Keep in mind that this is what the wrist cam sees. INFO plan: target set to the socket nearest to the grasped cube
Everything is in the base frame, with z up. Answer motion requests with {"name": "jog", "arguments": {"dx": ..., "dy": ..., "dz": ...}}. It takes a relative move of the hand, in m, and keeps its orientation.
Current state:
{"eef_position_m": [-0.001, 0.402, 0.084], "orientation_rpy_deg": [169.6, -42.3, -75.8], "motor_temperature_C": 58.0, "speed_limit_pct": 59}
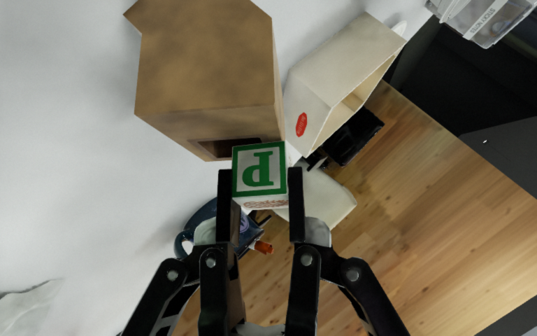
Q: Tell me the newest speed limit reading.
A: 59%
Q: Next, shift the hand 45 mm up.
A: {"name": "jog", "arguments": {"dx": 0.000, "dy": 0.000, "dz": 0.045}}
